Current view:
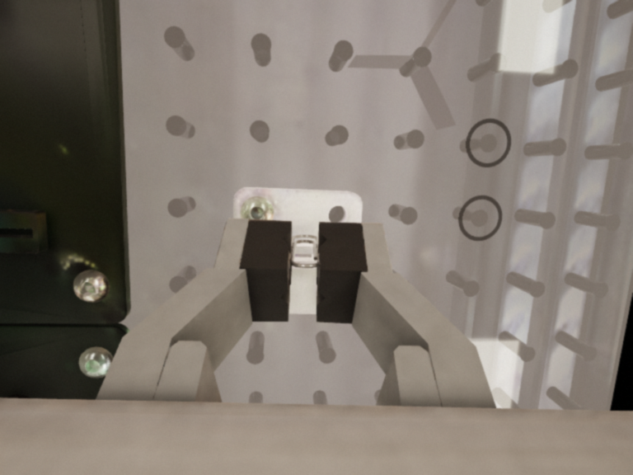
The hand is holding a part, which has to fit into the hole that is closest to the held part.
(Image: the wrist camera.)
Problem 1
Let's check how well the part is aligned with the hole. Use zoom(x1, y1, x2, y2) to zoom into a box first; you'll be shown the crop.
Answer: zoom(240, 170, 340, 270)
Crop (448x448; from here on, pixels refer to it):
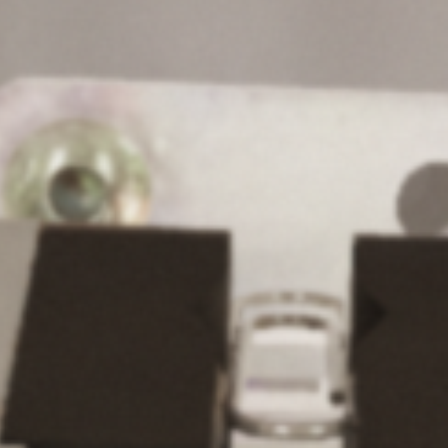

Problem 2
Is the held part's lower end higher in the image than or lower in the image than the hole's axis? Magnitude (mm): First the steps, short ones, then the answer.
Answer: Leading end at (291, 296), hole at (257, 394)
Gap along the axis ≈ 3.2 mm
Pushed straight in, it lands at (288, 288)
Its miss has a component of 105.8 px up in the image
Scale that way ≈ 14.74 px/mm
Offset = 105.8 / 14.74 = 7.2 mm
Answer: Higher, 7.2 mm

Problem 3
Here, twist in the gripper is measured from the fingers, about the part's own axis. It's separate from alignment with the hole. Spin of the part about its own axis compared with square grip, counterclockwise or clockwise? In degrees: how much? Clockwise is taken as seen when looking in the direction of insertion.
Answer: Counterclockwise, 1°

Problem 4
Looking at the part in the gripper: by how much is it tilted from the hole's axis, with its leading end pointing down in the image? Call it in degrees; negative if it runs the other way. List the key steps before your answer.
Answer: Leading end at (291, 296)
30 mm back along its center line: (285, 409)
If it were straight, that would be at (337, 403)
The difference has a component of 5.0 px down in the image
At about 20.52 px/mm, that's 5.0 / 20.52 = 0.2 mm
Its rear end leans asin(0.2 / 30) = 0° that way
Answer: 0

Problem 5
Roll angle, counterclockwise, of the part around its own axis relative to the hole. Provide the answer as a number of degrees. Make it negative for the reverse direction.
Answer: 1

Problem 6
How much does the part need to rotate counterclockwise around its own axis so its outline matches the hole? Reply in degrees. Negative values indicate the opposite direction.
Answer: -1
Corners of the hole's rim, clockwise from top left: (186, 376), (330, 379), (329, 412), (185, 410)
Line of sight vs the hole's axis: 13°
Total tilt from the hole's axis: 5°
